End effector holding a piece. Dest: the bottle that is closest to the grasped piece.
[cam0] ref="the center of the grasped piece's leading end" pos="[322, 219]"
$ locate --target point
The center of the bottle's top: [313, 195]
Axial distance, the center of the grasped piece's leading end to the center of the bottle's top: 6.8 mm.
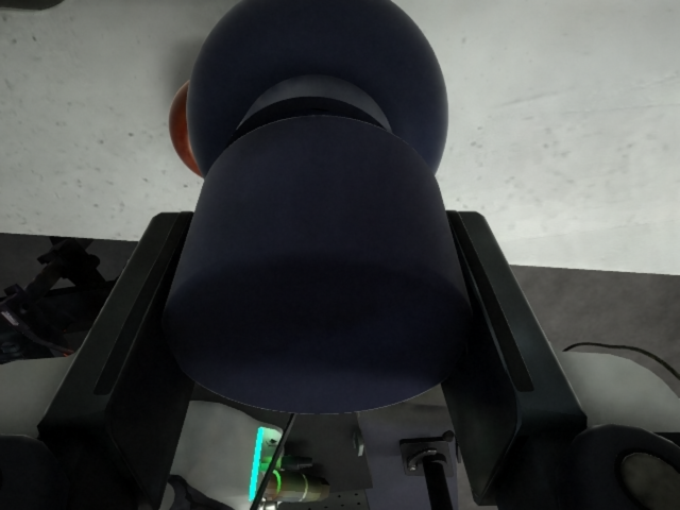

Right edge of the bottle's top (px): [408, 201]
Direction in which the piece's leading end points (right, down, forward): [-0.02, -0.74, 0.67]
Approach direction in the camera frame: [-0.02, -0.52, 0.85]
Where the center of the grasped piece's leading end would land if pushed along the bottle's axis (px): [322, 203]
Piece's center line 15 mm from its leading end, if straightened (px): [320, 264]
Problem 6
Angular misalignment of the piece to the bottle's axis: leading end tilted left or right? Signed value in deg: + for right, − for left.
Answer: -1.1
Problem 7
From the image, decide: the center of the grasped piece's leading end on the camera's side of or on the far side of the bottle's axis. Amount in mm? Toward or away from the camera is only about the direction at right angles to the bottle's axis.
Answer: 2 mm to the far side
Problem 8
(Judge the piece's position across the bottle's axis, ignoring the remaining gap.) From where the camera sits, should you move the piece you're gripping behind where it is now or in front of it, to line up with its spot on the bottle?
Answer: In front
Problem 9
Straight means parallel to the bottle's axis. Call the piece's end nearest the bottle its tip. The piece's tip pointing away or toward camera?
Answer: toward
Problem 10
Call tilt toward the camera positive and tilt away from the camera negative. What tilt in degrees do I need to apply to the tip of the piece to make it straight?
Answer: -15.9°
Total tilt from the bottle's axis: 16.0 deg
